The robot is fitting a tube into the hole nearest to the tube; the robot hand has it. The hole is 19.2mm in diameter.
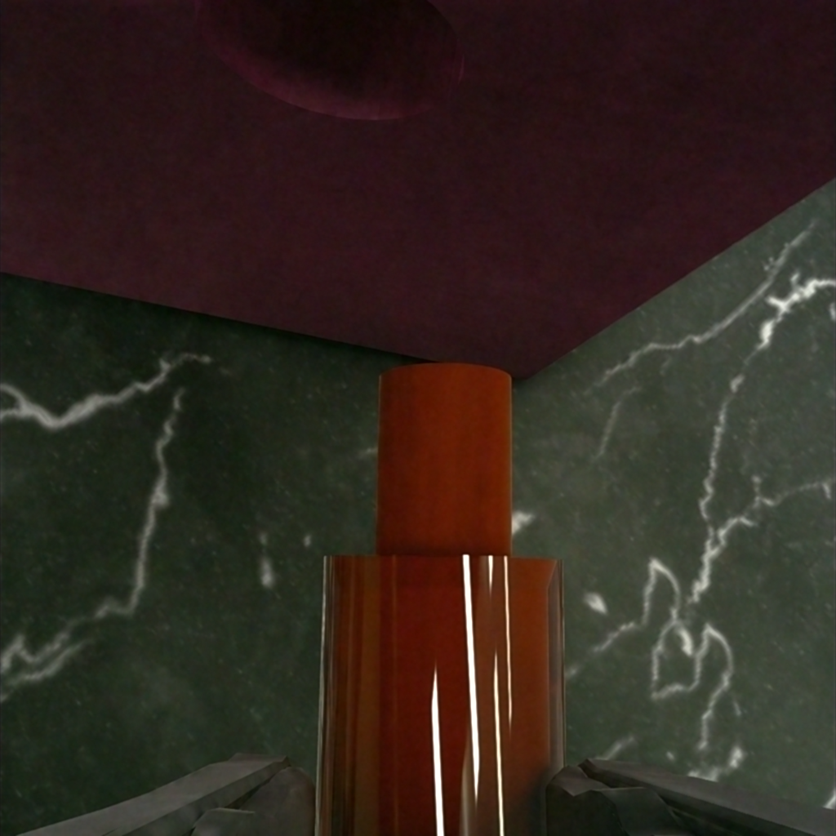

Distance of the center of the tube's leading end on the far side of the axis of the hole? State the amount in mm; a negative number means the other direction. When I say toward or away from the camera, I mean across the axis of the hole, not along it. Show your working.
Leading end at [445, 378], hole at [330, 47]
Gap along the axis ≈ 22.3 mm
Pushed straight in, it lands at [492, 85]
Its miss has a component of 4.2 px further from the camera
Scale that way ≈ 7.84 px/mm
Offset = 4.2 / 7.84 = 0.5 mm
Final answer: 0.5

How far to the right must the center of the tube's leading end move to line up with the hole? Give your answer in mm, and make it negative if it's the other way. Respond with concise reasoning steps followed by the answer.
Leading end at [445, 378], hole at [330, 47]
Gap along the axis ≈ 22.3 mm
Pushed straight in, it lands at [492, 85]
Its miss has a component of 166.0 px to the right
Scale that way ≈ 13.89 px/mm
Offset = 166.0 / 13.89 = 12.0 mm
Final answer: -12.0

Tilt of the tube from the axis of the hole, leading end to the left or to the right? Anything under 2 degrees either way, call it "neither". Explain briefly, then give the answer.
Leading end at [445, 378]
20 mm back along its center line: [442, 682]
If it were straight, that would be at [396, 677]
The difference has a component of 44.9 px to the right
At about 15.44 px/mm, that's 44.9 / 15.44 = 2.9 mm
Its rear end leans asin(2.9 / 20) = 8° that way, so its leading end points to the left
Final answer: left
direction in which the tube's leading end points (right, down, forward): [0.02, -0.98, 0.18]
